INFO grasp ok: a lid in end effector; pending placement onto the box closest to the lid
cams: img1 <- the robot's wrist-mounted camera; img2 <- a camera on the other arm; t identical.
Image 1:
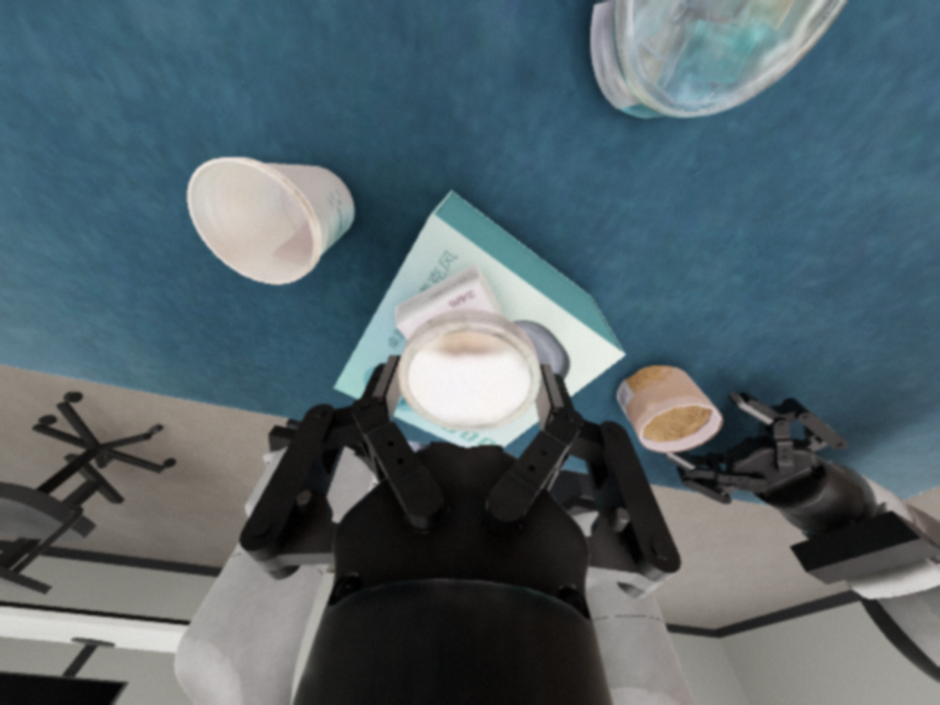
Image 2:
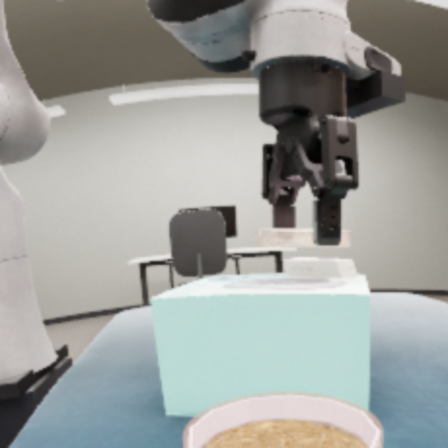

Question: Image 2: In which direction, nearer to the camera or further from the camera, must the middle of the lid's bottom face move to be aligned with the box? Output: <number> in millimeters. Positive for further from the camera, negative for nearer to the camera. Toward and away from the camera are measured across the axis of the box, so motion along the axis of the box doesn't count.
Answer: -11
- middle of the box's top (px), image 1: [469, 373]
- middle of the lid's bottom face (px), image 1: [469, 369]
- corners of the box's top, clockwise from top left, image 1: [431, 212], [626, 355], [489, 459], [332, 388]
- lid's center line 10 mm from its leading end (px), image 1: [469, 379]
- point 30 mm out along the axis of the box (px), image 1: [467, 401]
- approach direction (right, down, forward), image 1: [0.04, -0.59, 0.81]
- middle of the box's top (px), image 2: [273, 280]
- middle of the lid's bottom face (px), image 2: [303, 245]
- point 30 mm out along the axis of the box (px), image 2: [272, 246]
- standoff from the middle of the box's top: 30 mm
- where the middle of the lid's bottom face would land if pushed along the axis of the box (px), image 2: [304, 278]
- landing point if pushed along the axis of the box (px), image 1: [471, 341]
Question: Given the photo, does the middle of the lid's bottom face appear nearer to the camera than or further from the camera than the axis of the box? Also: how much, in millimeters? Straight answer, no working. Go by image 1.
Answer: 29 mm nearer
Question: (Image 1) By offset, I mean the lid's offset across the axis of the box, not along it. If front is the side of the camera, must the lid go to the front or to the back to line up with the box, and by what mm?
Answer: To the back, 29 mm.
